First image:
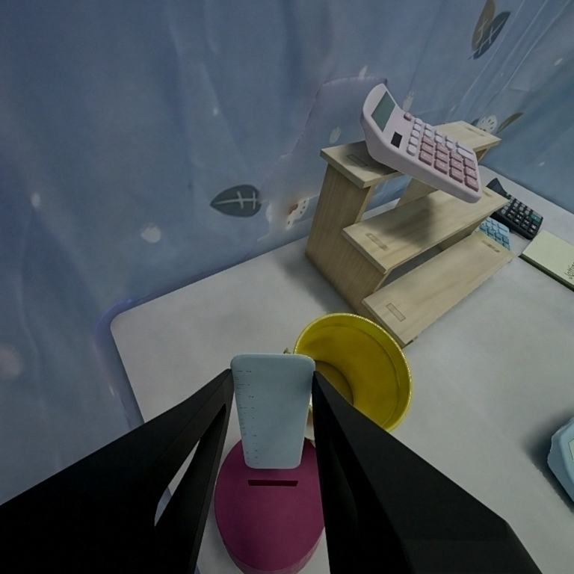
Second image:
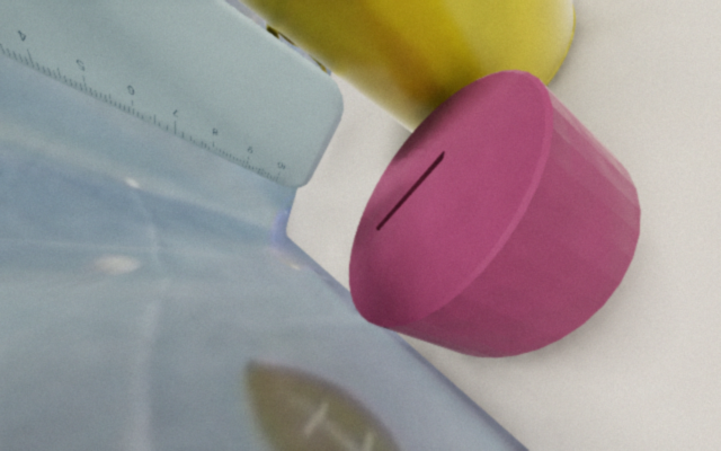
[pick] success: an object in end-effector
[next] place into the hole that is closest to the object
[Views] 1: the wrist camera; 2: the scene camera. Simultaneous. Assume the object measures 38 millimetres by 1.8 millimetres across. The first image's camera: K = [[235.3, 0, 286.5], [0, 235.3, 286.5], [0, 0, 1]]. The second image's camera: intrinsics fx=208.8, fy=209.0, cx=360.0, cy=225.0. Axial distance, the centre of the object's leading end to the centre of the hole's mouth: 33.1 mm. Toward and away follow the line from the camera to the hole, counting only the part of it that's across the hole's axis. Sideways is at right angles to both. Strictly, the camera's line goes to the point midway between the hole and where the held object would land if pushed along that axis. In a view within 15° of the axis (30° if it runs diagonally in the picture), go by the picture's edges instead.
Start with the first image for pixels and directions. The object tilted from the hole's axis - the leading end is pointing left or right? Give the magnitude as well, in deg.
left, 1 degree

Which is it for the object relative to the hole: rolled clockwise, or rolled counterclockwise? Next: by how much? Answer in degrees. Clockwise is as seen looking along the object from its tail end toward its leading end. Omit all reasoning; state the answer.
counterclockwise, 1 degree

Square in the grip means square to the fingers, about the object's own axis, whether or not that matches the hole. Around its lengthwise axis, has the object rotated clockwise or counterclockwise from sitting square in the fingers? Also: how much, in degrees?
counterclockwise, 1 degree

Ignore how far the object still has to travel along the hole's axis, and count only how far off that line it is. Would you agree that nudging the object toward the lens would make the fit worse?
Yes

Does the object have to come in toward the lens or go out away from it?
out

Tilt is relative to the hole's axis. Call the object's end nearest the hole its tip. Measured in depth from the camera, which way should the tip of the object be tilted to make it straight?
Toward the camera
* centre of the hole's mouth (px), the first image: (272, 483)
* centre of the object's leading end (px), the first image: (272, 468)
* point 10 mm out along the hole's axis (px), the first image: (272, 477)
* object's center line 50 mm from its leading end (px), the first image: (272, 434)
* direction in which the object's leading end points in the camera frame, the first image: [-0.03, 0.83, 0.56]
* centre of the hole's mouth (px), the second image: (405, 197)
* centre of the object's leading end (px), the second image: (324, 153)
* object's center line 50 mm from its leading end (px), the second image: (129, 44)
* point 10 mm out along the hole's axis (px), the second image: (383, 184)
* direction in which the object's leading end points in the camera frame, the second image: [0.85, 0.39, 0.34]
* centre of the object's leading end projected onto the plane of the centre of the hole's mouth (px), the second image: (407, 200)
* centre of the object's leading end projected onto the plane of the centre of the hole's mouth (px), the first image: (273, 487)

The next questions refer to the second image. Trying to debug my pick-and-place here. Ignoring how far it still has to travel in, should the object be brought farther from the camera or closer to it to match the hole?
Farther
